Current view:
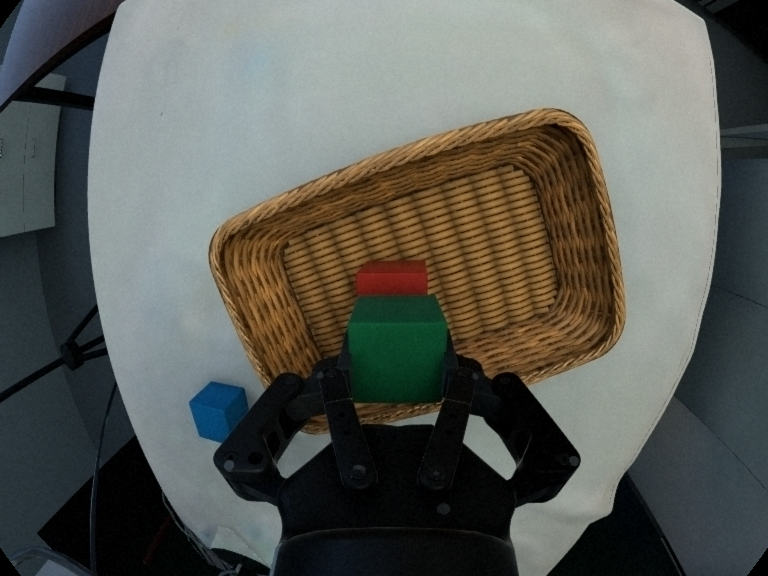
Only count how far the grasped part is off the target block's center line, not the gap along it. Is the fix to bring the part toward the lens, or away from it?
Toward the lens, 9.6 mm.

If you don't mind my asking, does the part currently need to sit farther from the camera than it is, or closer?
closer

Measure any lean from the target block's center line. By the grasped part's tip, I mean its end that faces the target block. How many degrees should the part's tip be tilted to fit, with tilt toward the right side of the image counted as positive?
3.5°

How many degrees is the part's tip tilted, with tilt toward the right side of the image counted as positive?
-3.5°

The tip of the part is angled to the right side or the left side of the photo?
It is angled to the left side.

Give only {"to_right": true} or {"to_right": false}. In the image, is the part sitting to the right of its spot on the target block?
{"to_right": true}
